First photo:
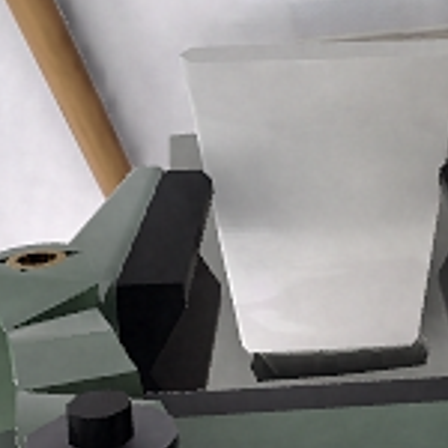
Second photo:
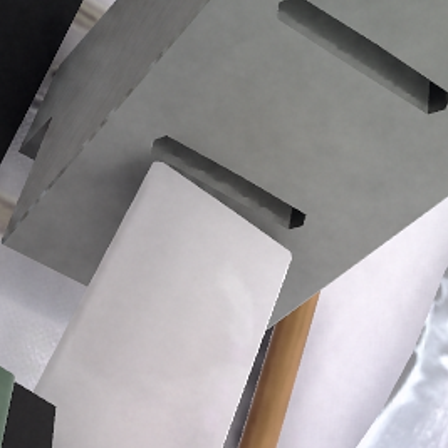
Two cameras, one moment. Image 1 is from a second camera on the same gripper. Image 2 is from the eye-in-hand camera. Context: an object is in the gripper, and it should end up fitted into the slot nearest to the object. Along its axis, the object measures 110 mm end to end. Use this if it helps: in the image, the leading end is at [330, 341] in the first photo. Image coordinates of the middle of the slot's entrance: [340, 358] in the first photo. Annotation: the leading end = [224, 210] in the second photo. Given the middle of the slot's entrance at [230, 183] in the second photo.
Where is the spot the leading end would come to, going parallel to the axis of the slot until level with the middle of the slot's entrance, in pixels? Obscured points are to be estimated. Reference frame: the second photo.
[228, 192]

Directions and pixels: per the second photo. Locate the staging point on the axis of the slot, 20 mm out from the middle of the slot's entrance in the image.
[212, 258]

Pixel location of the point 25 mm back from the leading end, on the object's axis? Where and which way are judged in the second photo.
[182, 305]

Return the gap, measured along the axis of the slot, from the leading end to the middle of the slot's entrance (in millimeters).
5.2 mm

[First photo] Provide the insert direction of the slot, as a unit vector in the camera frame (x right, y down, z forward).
[0.05, 0.39, 0.92]

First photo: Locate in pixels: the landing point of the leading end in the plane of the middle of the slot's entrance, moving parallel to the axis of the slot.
[334, 347]

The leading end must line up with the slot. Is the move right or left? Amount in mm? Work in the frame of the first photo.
right, 1.4 mm

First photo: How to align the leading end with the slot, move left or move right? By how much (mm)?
right, 1.4 mm

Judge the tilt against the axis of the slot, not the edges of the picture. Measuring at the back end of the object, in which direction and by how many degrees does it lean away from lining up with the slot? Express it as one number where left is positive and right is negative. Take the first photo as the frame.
-7°

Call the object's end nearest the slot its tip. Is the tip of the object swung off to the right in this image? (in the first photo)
No.

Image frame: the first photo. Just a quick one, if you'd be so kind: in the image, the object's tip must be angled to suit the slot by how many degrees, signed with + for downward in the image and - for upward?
-6°

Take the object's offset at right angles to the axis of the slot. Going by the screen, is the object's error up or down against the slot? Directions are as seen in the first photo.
The error is up on the screen.

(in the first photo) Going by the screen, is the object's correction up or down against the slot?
The correction is down on the screen.

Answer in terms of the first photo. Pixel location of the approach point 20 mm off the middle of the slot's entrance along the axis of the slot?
[327, 335]
